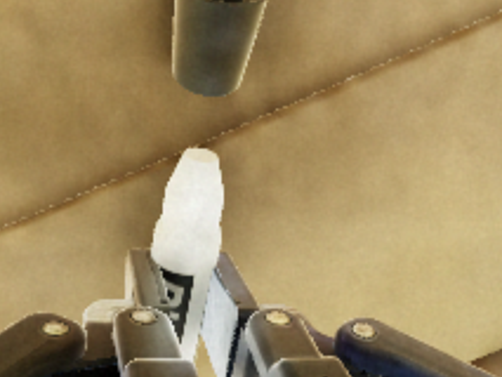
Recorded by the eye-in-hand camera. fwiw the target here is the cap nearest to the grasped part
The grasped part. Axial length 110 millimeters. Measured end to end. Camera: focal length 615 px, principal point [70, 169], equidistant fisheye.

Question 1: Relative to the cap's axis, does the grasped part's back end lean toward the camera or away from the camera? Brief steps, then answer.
Leading end at [200, 155]
50 mm back along its center line: [173, 319]
If it were straight, that would be at [170, 285]
The difference has a component of 35.7 px toward the camera
At about 2.77 px/mm, that's 35.7 / 2.77 = 12.9 mm
Its back end leans asin(12.9 / 50) = 15° that way, so its leading end points away from the camera
Answer: toward

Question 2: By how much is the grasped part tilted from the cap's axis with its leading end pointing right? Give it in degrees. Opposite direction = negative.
-3

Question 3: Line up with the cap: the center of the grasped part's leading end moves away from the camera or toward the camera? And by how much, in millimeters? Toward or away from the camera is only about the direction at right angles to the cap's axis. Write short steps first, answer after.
Leading end at [200, 155], cap at [206, 76]
Gap along the axis ≈ 20.0 mm
Pushed straight in, it lands at [215, 84]
Its miss has a component of 6.0 px toward the camera
Scale that way ≈ 2.39 px/mm
Offset = 6.0 / 2.39 = 2.5 mm
Answer: away, 2.5 mm

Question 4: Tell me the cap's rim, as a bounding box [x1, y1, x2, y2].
[173, 59, 238, 95]

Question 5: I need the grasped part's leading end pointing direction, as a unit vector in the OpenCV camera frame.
[0.05, -0.90, -0.44]

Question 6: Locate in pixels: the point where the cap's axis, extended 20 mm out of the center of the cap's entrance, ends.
[192, 146]

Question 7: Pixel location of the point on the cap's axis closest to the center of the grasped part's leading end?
[192, 146]
